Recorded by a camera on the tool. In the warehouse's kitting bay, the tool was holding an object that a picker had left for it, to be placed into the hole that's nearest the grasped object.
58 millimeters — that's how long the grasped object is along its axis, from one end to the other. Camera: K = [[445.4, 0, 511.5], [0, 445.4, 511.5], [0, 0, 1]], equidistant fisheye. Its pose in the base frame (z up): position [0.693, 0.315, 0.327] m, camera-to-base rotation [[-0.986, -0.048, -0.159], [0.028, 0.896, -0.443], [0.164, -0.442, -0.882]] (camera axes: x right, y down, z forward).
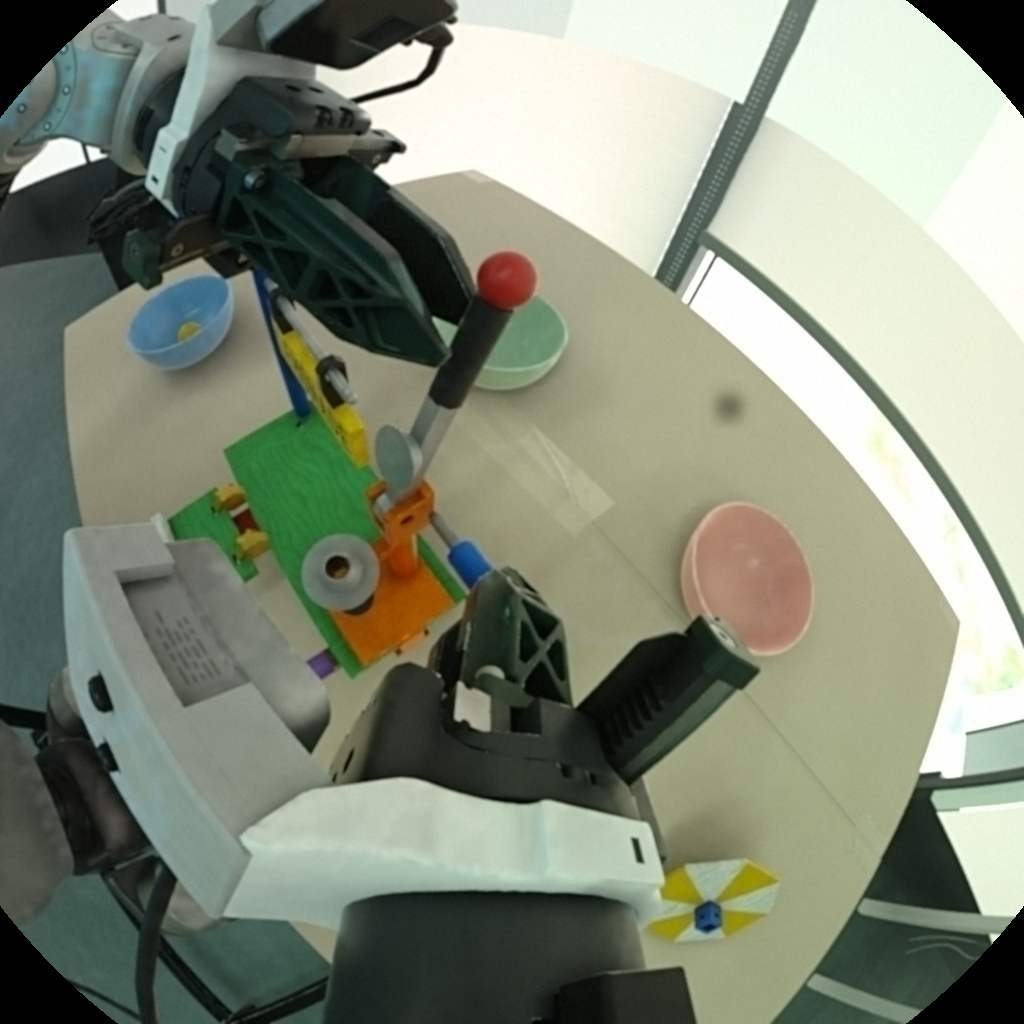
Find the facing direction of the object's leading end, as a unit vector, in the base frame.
[0.49, -0.81, -0.32]
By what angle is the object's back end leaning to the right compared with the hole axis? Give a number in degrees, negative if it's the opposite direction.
-1
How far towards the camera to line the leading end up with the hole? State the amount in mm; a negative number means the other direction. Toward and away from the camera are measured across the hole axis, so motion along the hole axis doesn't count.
4.4
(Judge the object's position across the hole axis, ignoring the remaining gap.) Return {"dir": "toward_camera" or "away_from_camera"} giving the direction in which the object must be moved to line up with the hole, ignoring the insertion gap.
{"dir": "toward_camera"}
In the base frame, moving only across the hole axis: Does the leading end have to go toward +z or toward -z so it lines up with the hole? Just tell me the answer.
+z
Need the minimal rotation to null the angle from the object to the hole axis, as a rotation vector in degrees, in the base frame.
[-16, -12, 6]
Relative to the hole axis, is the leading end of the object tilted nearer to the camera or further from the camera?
Further
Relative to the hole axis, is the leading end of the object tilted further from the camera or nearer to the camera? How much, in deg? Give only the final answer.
21° further
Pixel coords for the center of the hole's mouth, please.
(406, 520)
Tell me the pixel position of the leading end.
(431, 514)
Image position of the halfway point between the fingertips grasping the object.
(490, 593)
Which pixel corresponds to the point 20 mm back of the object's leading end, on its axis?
(455, 545)
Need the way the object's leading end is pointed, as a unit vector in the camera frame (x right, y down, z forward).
[-0.56, -0.60, 0.56]
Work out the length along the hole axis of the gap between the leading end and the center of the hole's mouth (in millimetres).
2.7
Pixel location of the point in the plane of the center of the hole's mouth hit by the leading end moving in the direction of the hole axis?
(428, 509)
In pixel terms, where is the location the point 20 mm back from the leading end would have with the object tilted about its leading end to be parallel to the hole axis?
(460, 550)
